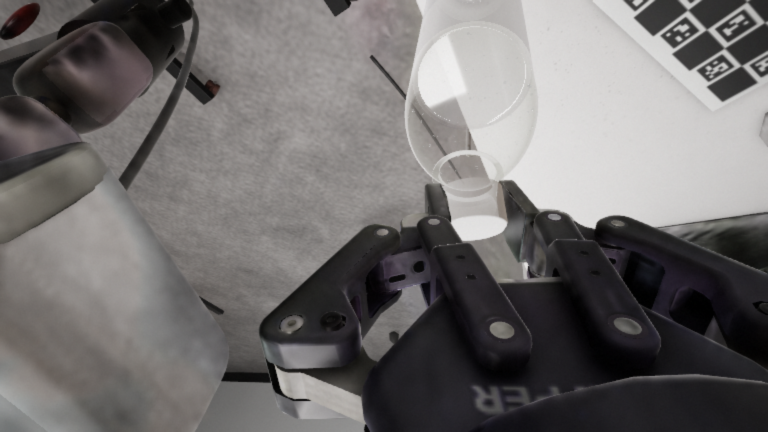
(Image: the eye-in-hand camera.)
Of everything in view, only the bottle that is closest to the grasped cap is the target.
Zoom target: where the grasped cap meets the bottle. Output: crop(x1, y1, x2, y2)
crop(390, 100, 540, 250)
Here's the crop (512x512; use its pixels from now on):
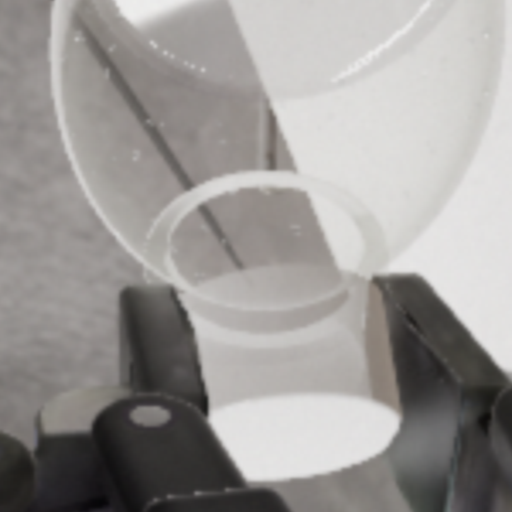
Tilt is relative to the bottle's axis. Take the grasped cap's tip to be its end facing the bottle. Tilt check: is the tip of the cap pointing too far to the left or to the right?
left
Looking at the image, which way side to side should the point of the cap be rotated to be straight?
Right
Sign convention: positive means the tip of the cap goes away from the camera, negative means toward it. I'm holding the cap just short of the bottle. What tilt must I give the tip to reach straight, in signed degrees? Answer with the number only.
16
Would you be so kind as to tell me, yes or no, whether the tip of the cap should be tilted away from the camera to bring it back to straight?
Yes
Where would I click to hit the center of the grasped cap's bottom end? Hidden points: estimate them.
x=269, y=319
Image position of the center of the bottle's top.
x=263, y=271
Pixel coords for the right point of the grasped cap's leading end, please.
x=383, y=307
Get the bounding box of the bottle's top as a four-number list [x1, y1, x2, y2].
[143, 180, 388, 350]
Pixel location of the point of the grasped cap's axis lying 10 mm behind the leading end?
x=277, y=387
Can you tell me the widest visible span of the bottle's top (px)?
246
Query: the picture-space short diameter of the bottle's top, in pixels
169
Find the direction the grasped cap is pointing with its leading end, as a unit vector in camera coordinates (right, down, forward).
[-0.02, -0.91, 0.40]
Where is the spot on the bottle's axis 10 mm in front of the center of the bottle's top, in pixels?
x=262, y=325
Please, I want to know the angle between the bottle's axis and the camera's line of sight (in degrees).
45
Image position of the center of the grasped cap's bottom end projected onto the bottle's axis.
x=262, y=319
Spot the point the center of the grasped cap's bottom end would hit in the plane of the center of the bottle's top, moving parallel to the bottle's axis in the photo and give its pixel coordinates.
x=270, y=271
